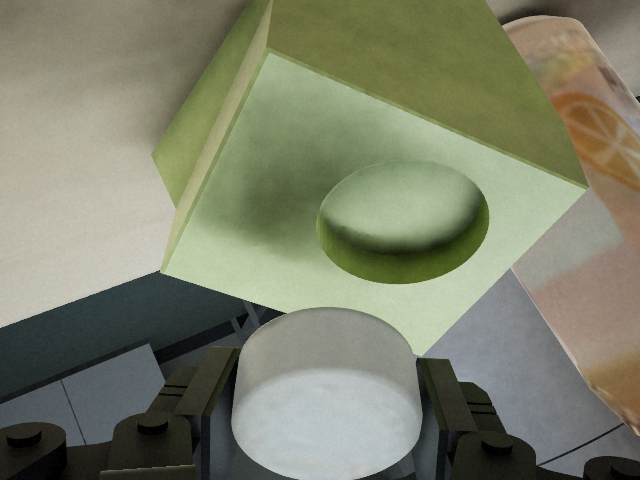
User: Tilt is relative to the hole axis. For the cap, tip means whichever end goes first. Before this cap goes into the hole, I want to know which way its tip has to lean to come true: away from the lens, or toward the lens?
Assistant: Toward the lens
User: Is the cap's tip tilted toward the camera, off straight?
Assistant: No.
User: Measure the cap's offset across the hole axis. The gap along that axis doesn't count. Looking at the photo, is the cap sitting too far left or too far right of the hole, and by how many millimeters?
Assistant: Too far left, 18.1 mm
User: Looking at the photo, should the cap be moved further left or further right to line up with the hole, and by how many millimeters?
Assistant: Further right, 18.1 mm
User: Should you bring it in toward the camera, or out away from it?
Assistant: In toward the camera
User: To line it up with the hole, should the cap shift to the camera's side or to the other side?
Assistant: the camera's side
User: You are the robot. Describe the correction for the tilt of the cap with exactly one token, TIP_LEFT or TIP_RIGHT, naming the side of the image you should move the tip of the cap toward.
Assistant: TIP_RIGHT
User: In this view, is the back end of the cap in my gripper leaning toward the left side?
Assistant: No
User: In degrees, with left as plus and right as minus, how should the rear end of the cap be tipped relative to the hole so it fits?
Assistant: +2°
